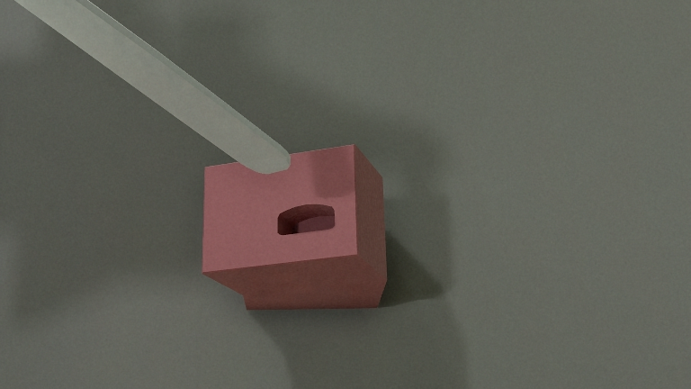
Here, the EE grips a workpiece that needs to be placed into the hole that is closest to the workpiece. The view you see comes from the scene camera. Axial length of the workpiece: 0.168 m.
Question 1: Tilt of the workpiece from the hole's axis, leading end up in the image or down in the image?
down
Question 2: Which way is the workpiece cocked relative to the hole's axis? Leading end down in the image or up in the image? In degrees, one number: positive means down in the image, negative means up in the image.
6
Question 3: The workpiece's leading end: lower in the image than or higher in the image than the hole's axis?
higher
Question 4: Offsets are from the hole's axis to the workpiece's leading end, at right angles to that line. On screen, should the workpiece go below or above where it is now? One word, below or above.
below
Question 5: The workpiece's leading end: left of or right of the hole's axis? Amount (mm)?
right, 4.0 mm
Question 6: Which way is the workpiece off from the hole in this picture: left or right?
right
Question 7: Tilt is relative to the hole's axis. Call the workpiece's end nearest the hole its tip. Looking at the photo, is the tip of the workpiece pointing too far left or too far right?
It's pointing too far right.
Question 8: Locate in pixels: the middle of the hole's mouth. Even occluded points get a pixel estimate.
(305, 218)
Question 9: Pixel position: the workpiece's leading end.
(277, 167)
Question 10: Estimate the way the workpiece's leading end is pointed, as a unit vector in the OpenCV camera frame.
[0.49, 0.38, 0.78]
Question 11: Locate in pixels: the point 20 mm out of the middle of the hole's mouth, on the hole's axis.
(277, 194)
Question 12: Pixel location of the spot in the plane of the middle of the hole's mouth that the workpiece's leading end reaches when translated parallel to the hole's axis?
(320, 205)
